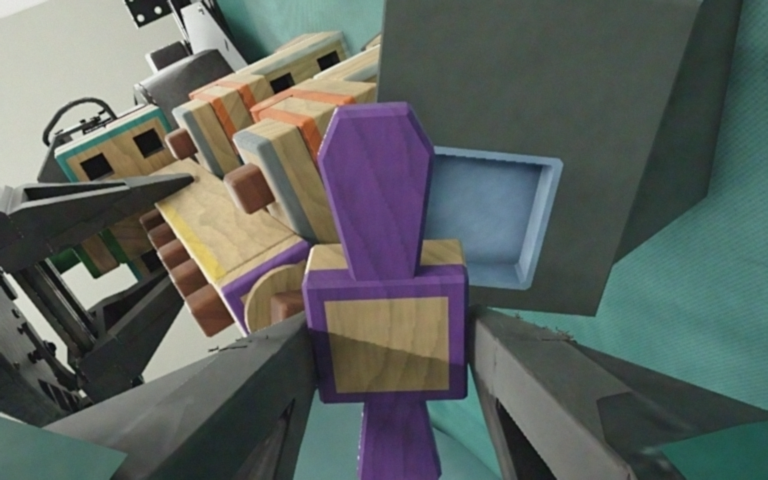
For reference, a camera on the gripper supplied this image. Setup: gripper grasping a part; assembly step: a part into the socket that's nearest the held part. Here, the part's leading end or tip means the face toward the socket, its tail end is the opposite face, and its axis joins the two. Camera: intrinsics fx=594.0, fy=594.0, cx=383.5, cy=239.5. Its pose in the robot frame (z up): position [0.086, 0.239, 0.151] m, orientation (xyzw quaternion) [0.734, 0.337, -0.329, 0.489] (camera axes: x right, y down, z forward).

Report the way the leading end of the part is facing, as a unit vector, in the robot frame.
[-0.53, -0.67, -0.53]
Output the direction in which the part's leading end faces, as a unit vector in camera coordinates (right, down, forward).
[0.02, -0.50, 0.87]
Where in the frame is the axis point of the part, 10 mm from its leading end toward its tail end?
[389, 329]
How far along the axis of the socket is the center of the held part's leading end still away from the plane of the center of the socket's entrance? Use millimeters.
24.2 mm
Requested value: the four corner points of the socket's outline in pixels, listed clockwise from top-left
[412, 151], [555, 165], [524, 284], [396, 272]
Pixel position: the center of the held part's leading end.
[390, 301]
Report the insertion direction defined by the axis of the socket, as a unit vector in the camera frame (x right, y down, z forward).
[0.02, -0.49, 0.87]
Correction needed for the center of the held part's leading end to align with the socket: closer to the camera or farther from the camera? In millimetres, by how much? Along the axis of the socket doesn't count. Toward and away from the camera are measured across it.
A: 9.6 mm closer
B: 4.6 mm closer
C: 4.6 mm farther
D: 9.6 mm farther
B
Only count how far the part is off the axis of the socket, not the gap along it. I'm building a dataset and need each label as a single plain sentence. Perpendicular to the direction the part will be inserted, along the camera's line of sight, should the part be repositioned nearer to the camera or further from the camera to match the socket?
It should be repositioned nearer to the camera.
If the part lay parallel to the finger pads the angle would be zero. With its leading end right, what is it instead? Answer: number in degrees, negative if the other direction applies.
0
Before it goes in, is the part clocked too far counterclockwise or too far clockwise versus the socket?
counterclockwise
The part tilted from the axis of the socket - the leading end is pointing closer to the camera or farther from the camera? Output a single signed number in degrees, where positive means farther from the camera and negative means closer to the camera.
0
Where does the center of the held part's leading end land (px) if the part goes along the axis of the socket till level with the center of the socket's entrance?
[391, 246]
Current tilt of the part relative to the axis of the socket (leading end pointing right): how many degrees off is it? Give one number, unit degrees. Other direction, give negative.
0
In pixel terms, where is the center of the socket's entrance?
[471, 221]
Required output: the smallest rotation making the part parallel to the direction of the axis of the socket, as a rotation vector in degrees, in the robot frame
[0, 0, 0]
